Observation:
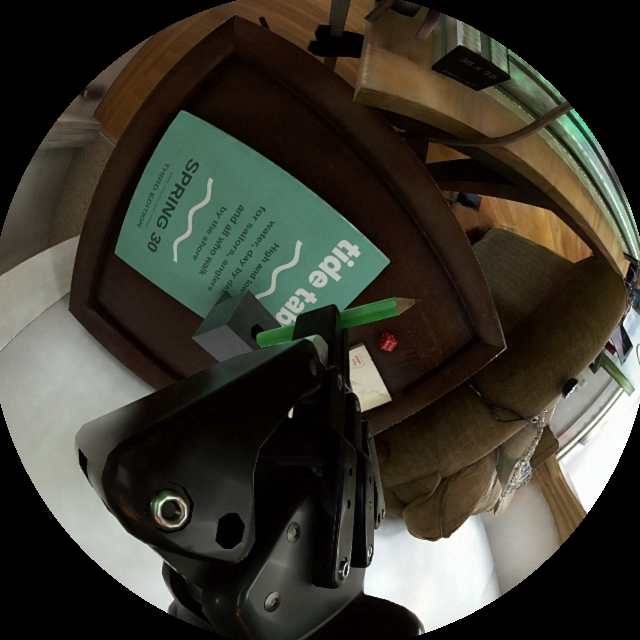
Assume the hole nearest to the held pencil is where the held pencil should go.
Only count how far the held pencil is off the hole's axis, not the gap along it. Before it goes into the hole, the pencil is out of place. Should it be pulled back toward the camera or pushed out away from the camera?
Pushed out

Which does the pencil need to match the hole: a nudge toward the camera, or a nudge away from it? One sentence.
It needs a nudge away from the camera.

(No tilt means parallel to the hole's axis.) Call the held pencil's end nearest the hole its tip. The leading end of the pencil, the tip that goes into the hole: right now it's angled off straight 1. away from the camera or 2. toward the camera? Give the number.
2
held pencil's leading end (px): (260, 340)
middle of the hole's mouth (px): (257, 333)
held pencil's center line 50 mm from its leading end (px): (341, 319)
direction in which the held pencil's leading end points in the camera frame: [-0.90, 0.23, 0.36]
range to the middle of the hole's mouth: 14.9 cm
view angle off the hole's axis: 44°
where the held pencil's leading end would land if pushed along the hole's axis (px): (248, 343)
